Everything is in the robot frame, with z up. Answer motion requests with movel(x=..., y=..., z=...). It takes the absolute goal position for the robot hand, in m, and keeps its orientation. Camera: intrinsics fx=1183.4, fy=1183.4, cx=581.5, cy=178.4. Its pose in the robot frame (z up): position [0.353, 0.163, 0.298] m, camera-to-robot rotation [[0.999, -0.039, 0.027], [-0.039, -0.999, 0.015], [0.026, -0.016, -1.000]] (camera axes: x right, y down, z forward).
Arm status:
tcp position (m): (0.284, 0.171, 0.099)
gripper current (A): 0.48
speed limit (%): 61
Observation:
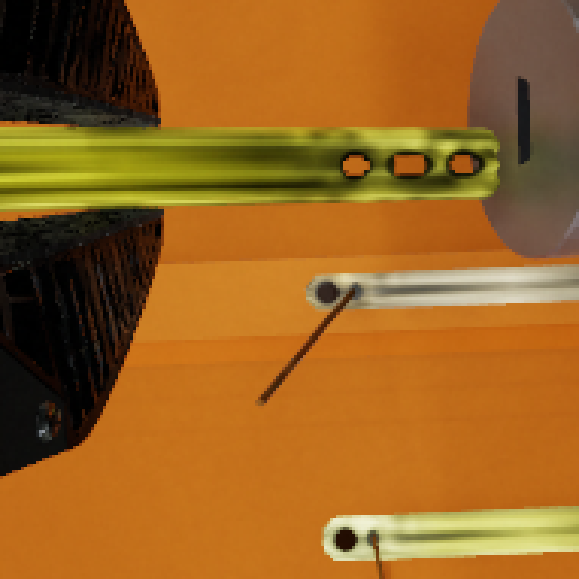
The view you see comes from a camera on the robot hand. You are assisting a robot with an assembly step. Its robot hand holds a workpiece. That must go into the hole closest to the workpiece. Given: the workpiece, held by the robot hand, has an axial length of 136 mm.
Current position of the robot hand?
(0.284, 0.171, 0.099)
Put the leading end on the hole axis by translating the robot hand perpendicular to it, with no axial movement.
movel(x=0.289, y=0.179, z=0.108)
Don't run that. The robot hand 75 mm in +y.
movel(x=0.284, y=0.246, z=0.099)
